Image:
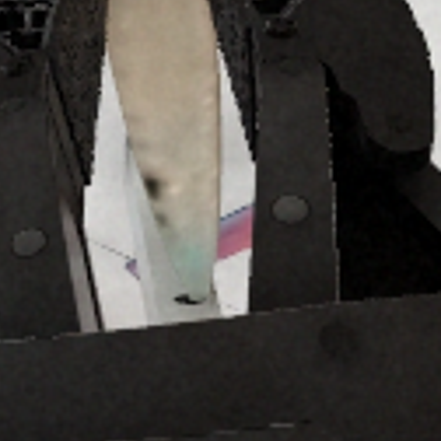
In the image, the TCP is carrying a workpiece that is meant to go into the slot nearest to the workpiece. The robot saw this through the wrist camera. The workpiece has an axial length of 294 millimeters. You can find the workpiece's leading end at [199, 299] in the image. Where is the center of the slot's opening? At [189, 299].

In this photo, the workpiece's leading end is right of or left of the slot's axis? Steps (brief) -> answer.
Leading end at [199, 299], slot at [189, 299]
Gap along the axis ≈ 2.4 mm
Pushed straight in, it lands at [198, 303]
Its miss has a component of 9.5 px right
Scale that way ≈ 2.68 px/mm
Offset = 9.5 / 2.68 = 3.5 mm
So: Right
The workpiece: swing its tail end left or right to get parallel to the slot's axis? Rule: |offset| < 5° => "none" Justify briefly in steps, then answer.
Leading end at [199, 299]
50 mm back along its center line: [186, 203]
If it were straight, that would be at [215, 203]
The difference has a component of 28.6 px left
At about 3.2 px/mm, that's 28.6 / 3.2 = 8.9 mm
Its tail end leans asin(8.9 / 50) = 10° that way, so its leading end points right
So: Right
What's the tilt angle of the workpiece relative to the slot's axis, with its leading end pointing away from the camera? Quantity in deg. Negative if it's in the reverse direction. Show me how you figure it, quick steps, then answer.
Leading end at [199, 299]
50 mm back along its center line: [186, 203]
If it were straight, that would be at [215, 203]
The difference has a component of 3.3 px toward the camera
At about 2.23 px/mm, that's 3.3 / 2.23 = 1.5 mm
Its tail end leans asin(1.5 / 50) = 2° that way, so its leading end points away from the camera
So: 2
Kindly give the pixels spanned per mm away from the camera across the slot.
2.1
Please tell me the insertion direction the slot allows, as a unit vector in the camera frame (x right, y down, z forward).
[-0.07, 0.65, 0.76]
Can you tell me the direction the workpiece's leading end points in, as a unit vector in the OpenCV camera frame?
[0.11, 0.64, 0.76]
